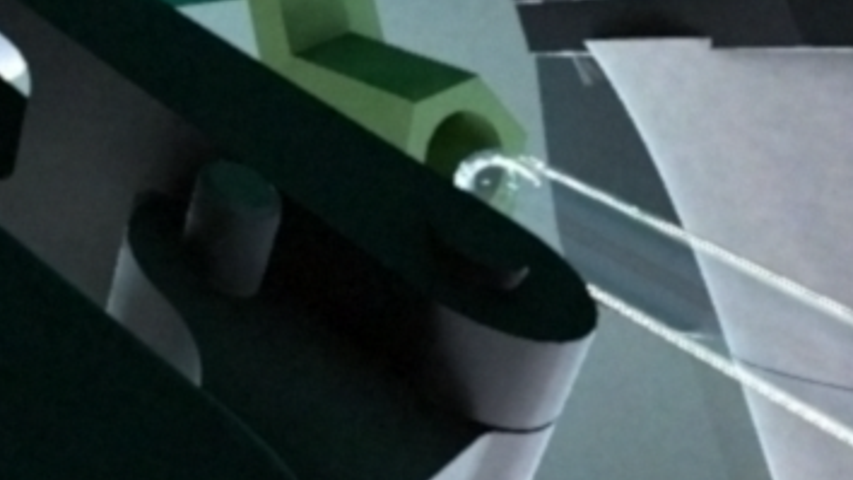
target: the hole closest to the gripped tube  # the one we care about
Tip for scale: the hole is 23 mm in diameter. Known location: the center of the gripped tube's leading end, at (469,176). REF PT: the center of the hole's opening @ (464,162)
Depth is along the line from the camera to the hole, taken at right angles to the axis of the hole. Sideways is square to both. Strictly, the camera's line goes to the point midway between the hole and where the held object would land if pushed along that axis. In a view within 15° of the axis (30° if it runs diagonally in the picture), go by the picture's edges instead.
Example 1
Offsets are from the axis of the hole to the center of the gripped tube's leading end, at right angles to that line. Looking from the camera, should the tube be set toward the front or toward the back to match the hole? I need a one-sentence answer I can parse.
It should be set toward the back.

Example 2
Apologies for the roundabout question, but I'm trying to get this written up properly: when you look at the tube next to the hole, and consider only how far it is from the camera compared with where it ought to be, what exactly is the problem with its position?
It's too close to the camera

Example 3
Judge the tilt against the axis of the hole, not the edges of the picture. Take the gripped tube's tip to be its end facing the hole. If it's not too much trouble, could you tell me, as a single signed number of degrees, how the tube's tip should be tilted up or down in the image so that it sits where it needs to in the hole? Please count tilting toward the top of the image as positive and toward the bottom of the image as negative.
-5°

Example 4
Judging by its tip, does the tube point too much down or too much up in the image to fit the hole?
up

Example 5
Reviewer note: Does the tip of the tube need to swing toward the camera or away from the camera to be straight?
The tip needs to swing 2° toward the camera.
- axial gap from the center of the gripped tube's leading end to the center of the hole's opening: 10.8 mm
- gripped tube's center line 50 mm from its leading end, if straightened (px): (798,317)
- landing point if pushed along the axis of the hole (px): (417,153)
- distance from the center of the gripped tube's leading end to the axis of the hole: 13.6 mm
